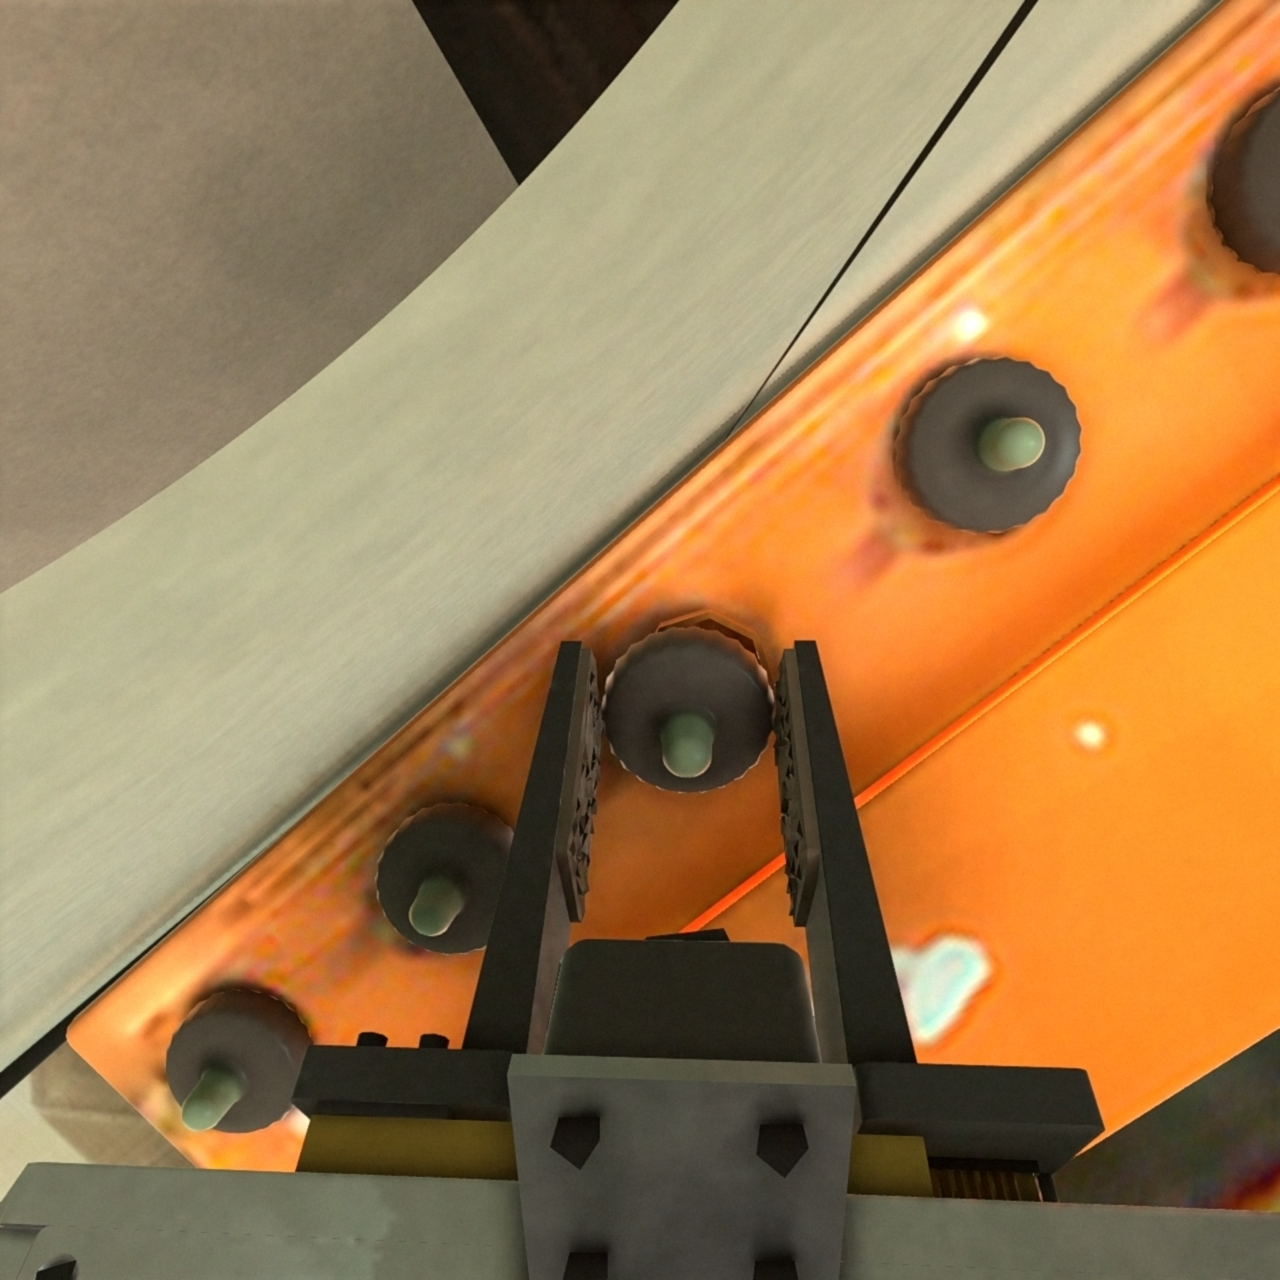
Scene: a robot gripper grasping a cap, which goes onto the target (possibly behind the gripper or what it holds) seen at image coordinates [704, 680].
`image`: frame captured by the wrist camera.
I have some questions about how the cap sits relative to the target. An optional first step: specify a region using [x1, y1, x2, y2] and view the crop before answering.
[530, 510, 840, 820]
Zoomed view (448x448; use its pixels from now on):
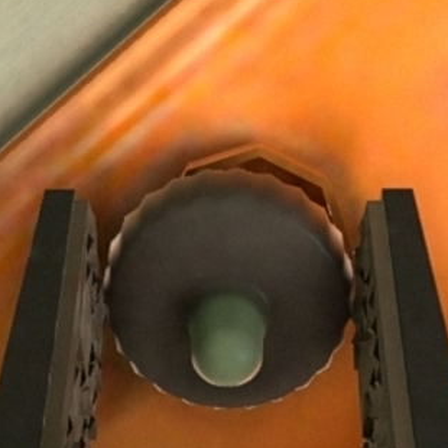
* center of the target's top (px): (252, 246)
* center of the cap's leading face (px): (228, 276)
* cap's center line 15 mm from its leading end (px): (227, 329)
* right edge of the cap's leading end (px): (350, 278)
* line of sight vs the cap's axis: 28°
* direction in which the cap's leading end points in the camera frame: [0.06, -0.40, 0.91]
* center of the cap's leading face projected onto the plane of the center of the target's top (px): (228, 266)
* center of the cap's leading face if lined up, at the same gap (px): (252, 255)
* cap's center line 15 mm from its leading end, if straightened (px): (227, 305)
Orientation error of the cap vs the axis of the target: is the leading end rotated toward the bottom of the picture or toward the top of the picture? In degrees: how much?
13° up
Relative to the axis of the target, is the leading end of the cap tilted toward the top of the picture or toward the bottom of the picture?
up
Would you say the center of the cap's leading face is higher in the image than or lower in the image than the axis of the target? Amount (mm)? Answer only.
3.3 mm lower
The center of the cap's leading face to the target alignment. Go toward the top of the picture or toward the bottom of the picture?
up
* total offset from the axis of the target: 4.9 mm
